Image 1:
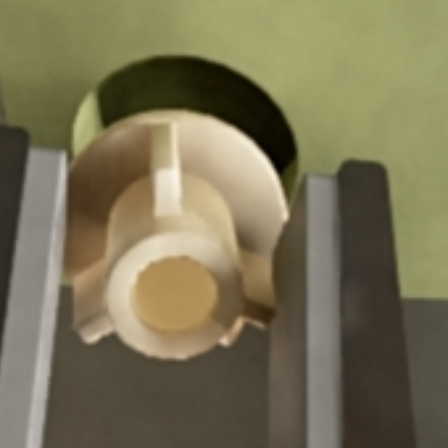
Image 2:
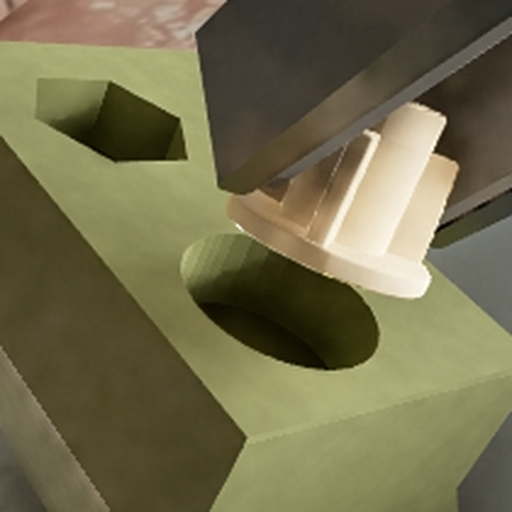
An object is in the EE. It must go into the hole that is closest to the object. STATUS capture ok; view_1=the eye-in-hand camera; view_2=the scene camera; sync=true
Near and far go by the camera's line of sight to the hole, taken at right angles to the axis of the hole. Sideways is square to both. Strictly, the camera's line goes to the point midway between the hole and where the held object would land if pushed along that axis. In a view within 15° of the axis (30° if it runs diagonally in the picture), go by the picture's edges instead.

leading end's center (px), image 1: x=170, y=220
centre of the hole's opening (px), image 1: x=185, y=158
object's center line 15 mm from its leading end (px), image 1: x=173, y=280
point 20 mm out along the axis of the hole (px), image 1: x=149, y=266
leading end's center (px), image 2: x=322, y=250
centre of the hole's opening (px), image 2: x=281, y=297
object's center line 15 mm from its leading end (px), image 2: x=378, y=125
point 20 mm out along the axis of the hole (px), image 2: x=353, y=153
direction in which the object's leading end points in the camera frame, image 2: [-0.37, 0.89, 0.25]
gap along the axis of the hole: 0.87 cm
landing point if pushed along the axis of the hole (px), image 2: x=291, y=310
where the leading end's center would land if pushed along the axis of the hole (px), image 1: x=184, y=176

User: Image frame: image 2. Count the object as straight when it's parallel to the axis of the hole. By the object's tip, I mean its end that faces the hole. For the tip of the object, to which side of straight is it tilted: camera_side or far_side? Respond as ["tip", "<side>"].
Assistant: ["tip", "camera_side"]

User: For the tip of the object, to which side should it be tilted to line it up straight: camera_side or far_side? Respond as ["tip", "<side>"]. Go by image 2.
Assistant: ["tip", "far_side"]

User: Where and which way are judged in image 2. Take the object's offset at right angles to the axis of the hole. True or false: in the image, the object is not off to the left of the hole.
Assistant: True

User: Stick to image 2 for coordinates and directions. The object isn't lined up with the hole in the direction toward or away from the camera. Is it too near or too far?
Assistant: Too near

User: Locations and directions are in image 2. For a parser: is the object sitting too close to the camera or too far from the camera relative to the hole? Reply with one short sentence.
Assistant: It is too close to the camera.
